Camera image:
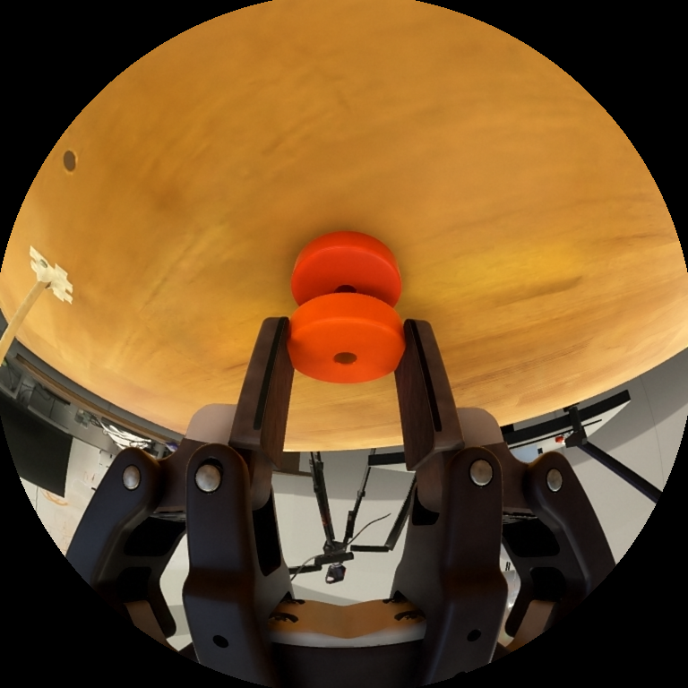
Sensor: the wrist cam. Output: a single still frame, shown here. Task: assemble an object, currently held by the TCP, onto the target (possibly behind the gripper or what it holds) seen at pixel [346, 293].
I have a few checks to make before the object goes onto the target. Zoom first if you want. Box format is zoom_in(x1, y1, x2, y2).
zoom_in(230, 190, 450, 410)
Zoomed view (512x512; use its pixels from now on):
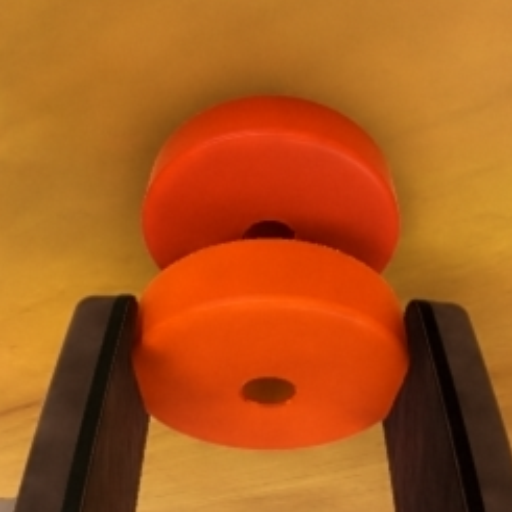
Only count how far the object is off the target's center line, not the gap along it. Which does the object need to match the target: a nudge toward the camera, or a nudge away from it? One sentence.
It needs a nudge toward the camera.
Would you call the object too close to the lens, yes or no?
No
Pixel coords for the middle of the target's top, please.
(270,240)
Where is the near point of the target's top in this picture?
(273,130)
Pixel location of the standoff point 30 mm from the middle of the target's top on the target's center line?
(263,436)
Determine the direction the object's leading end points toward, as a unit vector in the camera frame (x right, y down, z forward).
[0.01, -0.83, 0.56]
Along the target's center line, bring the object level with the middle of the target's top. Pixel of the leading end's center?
(271,272)
